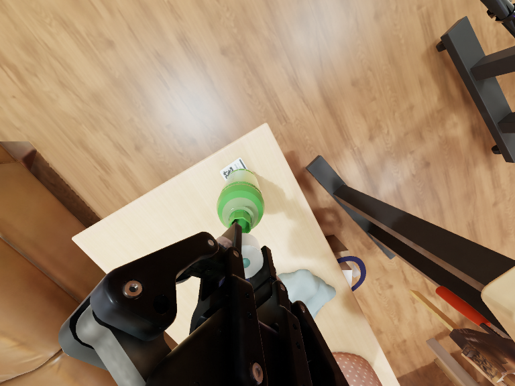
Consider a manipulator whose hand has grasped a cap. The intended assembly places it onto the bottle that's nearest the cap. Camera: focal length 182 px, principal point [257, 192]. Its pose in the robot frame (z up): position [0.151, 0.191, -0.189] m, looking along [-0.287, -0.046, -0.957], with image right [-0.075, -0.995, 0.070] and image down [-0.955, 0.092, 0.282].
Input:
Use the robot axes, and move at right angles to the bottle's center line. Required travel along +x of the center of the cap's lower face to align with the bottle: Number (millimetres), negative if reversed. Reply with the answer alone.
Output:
2.1
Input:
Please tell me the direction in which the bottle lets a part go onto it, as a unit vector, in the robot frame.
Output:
[0.00, 0.00, -1.00]
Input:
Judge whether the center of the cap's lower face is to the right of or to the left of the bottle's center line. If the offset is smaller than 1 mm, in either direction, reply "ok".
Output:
Right
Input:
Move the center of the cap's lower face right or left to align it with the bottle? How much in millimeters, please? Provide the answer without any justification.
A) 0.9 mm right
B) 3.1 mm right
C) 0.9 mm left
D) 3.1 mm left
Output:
D
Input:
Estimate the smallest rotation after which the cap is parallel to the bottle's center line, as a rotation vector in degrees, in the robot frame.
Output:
[-5, -1, 0]
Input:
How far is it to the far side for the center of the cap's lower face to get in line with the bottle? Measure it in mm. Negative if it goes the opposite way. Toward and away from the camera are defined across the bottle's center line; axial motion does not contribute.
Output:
-1.7
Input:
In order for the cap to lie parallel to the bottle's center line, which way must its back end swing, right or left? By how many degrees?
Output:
Left, 4.6°
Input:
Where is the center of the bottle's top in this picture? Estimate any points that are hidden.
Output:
[239, 227]
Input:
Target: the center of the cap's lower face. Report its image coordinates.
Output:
[242, 248]
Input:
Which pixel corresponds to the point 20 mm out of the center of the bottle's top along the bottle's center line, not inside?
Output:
[239, 237]
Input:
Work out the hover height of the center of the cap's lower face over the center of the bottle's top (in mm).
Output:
35.3 mm
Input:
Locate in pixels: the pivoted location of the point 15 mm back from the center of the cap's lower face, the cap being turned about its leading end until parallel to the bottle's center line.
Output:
[242, 258]
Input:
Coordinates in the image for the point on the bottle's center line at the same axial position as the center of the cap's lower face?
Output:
[238, 246]
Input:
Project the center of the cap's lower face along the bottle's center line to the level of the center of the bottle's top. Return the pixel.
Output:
[242, 229]
